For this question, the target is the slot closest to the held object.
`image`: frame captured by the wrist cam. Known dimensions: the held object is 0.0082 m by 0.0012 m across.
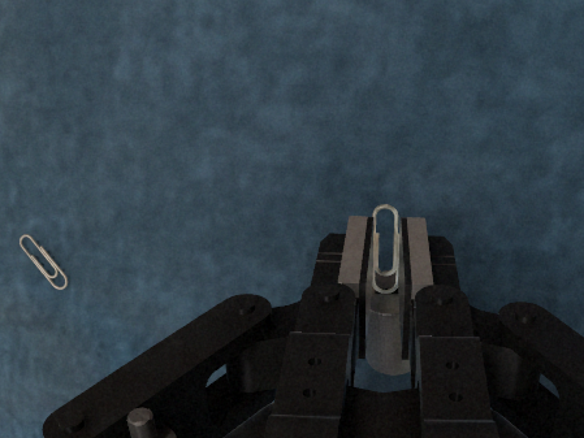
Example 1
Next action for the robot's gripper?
Tilt the held object's tail end 5.1° left and 11.4° to the near side, pivoting on its leading end. Shift the held object 1.7 mm right and 1.4 mm to the far side. Then slide it straight in.
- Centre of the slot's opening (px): (390, 291)
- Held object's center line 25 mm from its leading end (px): (387, 216)
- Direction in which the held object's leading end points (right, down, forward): [0.00, 0.83, 0.56]
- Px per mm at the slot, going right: 3.4
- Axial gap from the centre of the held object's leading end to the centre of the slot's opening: 0.8 mm
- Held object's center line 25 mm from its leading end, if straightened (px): (379, 226)
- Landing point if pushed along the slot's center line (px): (385, 295)
